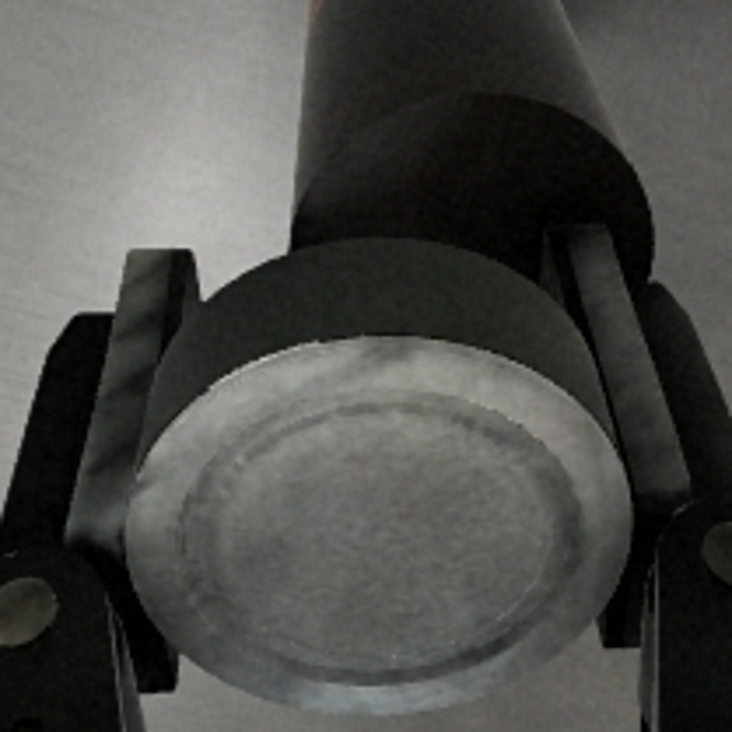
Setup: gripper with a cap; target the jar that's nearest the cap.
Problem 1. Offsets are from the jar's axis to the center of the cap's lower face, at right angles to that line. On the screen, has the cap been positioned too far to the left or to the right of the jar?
It has been positioned too far to the left.
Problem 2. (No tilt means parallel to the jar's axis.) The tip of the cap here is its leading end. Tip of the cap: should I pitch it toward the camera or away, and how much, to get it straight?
Away, 3°
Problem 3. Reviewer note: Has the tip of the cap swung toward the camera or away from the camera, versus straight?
The tip has swung 3° toward the camera.
